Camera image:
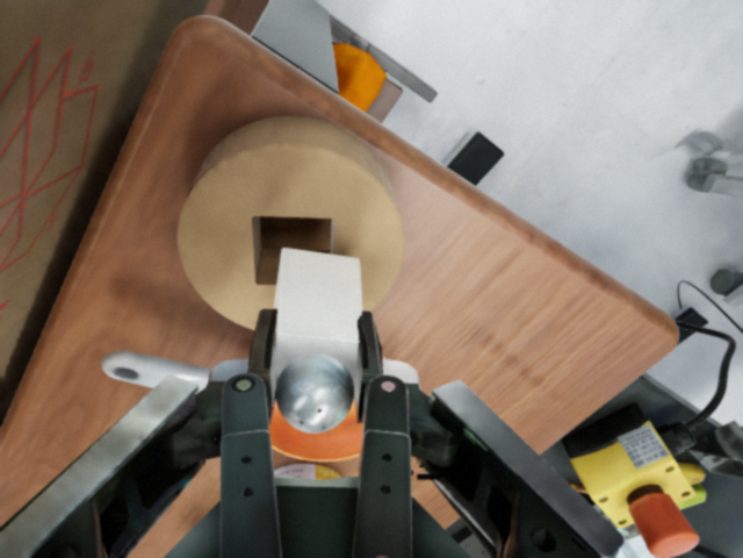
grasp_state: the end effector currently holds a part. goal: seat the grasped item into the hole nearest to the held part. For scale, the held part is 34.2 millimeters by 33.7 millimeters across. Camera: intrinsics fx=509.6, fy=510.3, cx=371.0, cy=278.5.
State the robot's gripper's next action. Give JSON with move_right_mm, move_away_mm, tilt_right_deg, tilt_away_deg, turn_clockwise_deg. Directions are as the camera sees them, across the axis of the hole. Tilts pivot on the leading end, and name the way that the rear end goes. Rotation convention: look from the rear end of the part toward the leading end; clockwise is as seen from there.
{"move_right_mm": -9.9, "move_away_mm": -9.2, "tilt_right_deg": 0, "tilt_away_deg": 4, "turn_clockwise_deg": -8}
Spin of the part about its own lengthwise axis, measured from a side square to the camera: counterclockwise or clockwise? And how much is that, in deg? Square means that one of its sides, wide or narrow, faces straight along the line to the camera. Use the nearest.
Clockwise, 9°
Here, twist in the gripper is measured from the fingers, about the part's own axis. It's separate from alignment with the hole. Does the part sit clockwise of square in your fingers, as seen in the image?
Yes
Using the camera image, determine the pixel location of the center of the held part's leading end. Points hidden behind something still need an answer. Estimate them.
(315, 285)
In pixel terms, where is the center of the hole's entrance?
(293, 252)
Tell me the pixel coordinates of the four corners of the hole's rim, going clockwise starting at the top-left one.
(251, 216), (335, 218), (331, 286), (255, 284)
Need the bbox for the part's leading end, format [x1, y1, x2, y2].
[272, 246, 360, 321]
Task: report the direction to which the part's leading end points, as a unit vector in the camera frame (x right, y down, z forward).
[-0.09, -0.51, 0.86]
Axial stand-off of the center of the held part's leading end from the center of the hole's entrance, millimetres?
12.0 mm
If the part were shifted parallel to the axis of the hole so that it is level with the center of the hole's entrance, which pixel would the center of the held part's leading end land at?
(315, 270)
